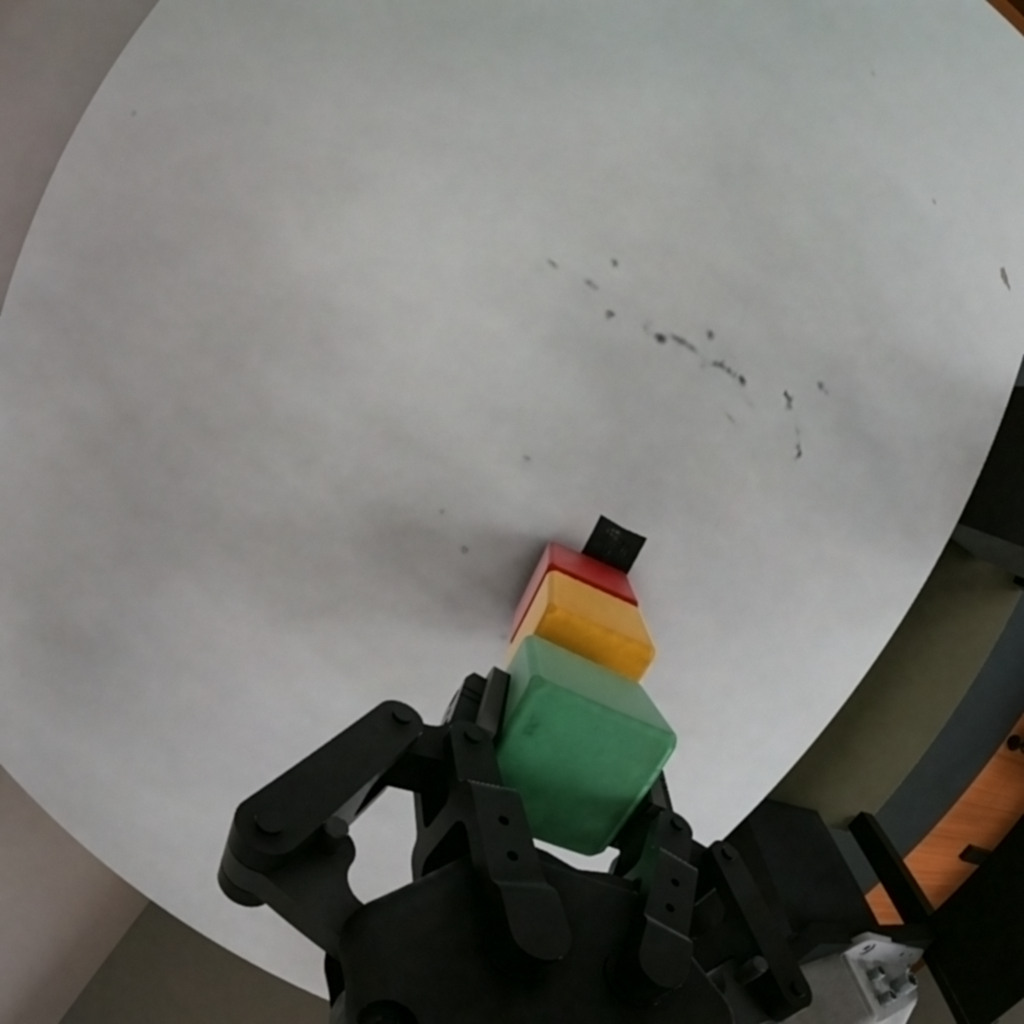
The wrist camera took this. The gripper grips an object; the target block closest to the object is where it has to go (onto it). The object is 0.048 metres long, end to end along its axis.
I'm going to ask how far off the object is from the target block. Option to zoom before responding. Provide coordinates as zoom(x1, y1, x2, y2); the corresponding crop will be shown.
zoom(380, 600, 680, 900)
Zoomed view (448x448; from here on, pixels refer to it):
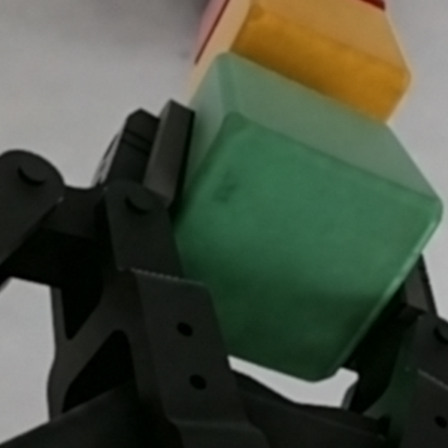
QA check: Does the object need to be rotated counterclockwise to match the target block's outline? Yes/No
Yes
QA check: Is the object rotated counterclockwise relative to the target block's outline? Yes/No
No
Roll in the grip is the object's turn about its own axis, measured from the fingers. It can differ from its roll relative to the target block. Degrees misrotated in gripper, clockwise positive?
-2°
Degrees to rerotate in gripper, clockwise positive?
+2°
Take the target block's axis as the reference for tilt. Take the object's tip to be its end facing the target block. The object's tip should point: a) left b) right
b
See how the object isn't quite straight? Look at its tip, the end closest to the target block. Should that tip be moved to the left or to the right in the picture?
Right
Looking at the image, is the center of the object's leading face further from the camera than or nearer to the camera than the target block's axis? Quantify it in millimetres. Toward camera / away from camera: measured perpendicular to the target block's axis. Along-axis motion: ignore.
Further, 3.5 mm
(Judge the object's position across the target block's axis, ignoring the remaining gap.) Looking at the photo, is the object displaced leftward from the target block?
Yes
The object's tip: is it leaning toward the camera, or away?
away
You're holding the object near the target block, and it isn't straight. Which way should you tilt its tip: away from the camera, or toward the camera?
toward
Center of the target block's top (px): x=294, y=118
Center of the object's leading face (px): x=260, y=169
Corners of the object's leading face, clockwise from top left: x=219, y=45, x=390, y=124, x=297, y=276, x=130, y=207
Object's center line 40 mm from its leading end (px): x=279, y=249
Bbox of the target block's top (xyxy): [176, 8, 416, 213]
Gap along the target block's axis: 18.3 mm
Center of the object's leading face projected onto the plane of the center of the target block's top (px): x=261, y=131
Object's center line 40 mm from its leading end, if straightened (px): x=259, y=275
